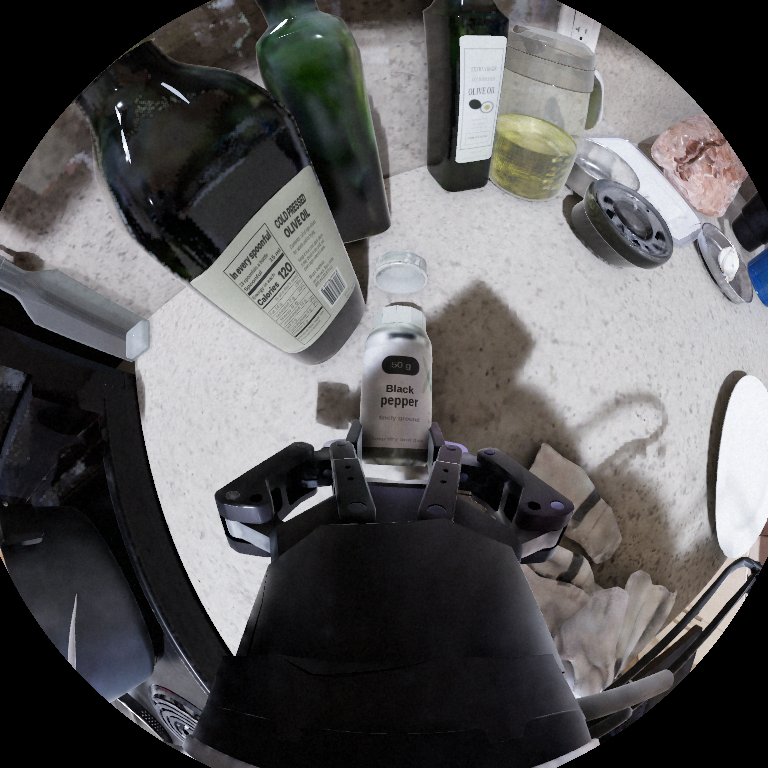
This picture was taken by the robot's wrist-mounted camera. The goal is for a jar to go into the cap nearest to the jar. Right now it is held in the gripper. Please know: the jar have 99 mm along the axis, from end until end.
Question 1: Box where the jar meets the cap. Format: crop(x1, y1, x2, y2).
crop(250, 210, 600, 560)
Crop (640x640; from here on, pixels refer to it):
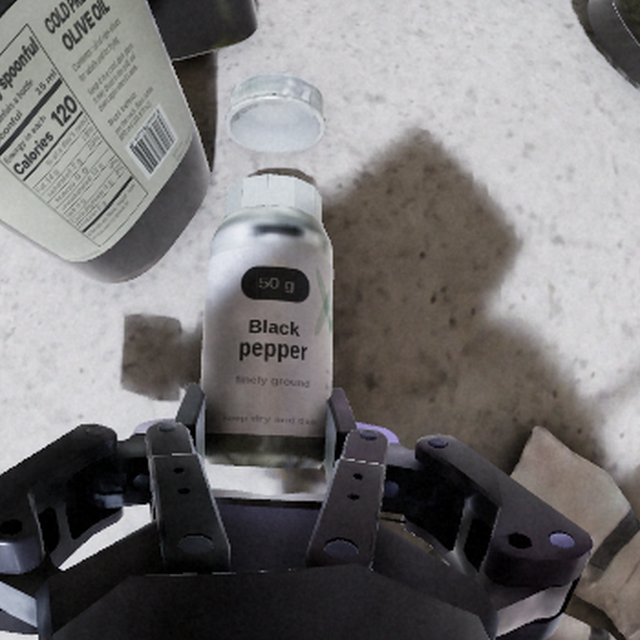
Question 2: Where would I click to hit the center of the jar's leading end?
[273, 198]
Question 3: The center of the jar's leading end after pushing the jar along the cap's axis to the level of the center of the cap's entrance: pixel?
[275, 121]
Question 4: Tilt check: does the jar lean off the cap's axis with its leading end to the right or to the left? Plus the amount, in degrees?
0°
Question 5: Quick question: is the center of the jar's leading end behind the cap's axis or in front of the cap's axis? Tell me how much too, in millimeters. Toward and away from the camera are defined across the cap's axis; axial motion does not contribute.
in front, 4 mm
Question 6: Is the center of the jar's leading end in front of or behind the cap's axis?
in front
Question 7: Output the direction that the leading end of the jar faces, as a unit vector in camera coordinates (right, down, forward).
[0.05, -0.96, 0.26]
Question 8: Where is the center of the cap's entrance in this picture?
[275, 127]
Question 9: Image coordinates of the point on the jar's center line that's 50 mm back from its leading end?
[268, 325]
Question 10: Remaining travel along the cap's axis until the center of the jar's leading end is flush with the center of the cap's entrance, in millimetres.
37 mm
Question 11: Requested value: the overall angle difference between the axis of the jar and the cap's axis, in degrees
1°
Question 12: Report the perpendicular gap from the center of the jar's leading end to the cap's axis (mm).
4 mm
